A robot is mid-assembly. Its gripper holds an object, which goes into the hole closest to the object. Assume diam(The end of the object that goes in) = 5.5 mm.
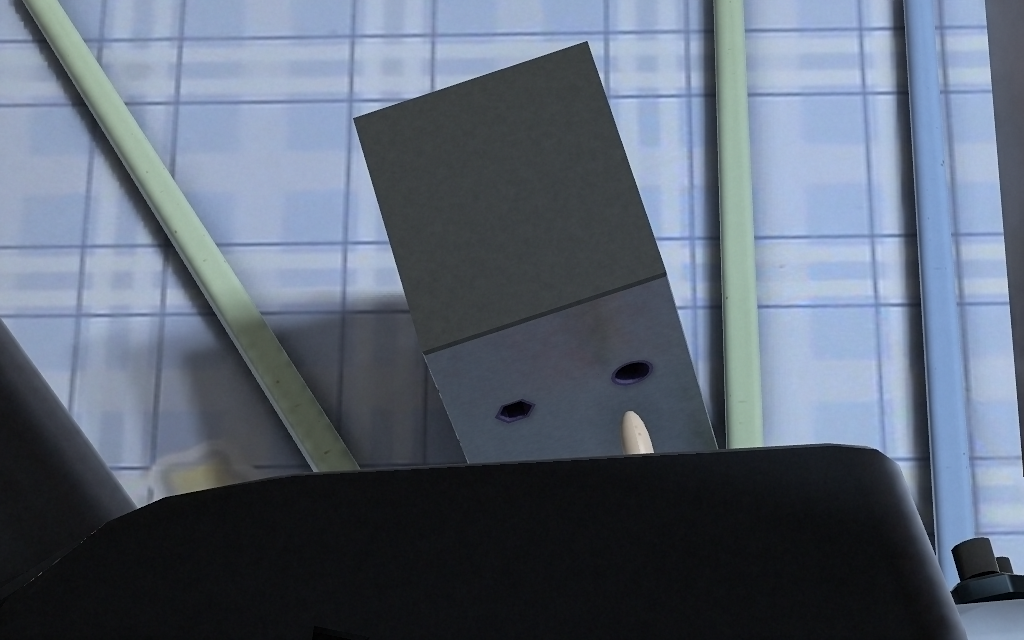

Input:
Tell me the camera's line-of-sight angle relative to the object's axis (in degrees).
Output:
71°

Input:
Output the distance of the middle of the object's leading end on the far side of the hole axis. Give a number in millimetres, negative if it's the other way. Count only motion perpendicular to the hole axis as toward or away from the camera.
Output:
2.1

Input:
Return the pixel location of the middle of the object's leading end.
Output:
(628, 411)

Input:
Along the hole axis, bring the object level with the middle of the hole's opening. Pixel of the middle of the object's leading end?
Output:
(619, 383)

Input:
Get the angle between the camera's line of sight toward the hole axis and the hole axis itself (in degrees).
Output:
59°

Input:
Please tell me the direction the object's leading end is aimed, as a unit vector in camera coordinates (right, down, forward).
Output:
[-0.22, -0.91, 0.35]

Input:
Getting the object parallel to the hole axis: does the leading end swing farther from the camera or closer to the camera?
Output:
farther

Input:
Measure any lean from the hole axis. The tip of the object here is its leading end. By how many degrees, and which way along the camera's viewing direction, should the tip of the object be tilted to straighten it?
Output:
12° away from the camera

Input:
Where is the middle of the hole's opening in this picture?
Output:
(632, 372)

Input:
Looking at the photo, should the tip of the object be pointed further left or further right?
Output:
It should be pointed further left.

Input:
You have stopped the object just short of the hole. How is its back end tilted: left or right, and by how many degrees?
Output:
Left, 4°

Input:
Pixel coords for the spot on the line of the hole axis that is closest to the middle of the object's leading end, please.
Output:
(641, 400)

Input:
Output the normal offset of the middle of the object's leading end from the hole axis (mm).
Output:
3.5 mm
